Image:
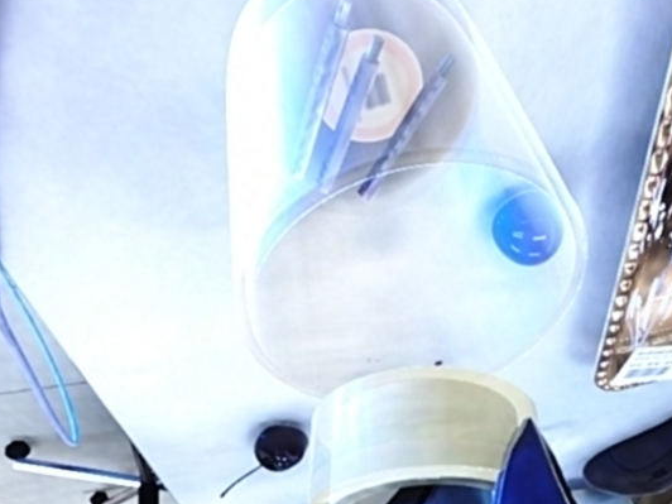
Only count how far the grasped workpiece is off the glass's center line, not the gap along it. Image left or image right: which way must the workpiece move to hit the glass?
Image right
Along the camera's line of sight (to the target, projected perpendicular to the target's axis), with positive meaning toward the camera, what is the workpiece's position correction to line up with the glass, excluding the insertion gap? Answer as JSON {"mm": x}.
{"mm": -9}
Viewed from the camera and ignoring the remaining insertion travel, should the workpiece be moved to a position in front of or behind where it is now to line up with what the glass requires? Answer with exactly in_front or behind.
behind
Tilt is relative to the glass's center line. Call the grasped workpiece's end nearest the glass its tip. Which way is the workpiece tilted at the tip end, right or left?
Right
